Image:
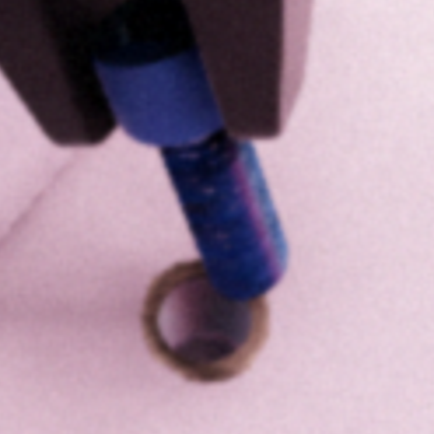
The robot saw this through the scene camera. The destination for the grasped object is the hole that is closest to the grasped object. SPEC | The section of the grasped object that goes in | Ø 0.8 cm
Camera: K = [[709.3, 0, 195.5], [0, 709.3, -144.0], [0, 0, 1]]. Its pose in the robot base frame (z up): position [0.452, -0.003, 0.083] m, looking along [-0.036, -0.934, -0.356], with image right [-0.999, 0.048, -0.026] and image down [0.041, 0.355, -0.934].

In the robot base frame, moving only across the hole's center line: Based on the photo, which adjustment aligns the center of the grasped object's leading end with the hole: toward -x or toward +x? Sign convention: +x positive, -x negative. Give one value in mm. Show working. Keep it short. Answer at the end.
Move to the right ≈ -4.4 mm, along [-1.00, 0.08, 0.00]
Move away from the viewer ≈ 0.5 mm, along [-0.08, -1.00, 0.00]
x: -4.4 × -1.0 + 0.5 × -0.08 = 4.4 mm
Answer: +4.4
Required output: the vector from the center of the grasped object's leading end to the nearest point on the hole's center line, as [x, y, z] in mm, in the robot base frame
[4.4, -0.8, 0.0]
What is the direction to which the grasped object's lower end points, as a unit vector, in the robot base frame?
[-0.27, 0.06, -0.96]
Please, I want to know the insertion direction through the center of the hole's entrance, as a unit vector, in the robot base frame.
[0.00, 0.00, -1.00]
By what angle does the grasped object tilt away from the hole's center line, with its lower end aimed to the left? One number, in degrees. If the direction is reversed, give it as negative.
-16
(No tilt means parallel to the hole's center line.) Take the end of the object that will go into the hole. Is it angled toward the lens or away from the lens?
Toward the lens
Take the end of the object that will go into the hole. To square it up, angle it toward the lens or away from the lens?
Away from the lens
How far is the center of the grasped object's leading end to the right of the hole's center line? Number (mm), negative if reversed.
+4.4
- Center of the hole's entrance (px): (205, 315)
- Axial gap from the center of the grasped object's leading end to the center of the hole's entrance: 7.4 mm
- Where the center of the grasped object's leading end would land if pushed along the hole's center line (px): (249, 319)
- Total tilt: 16 deg
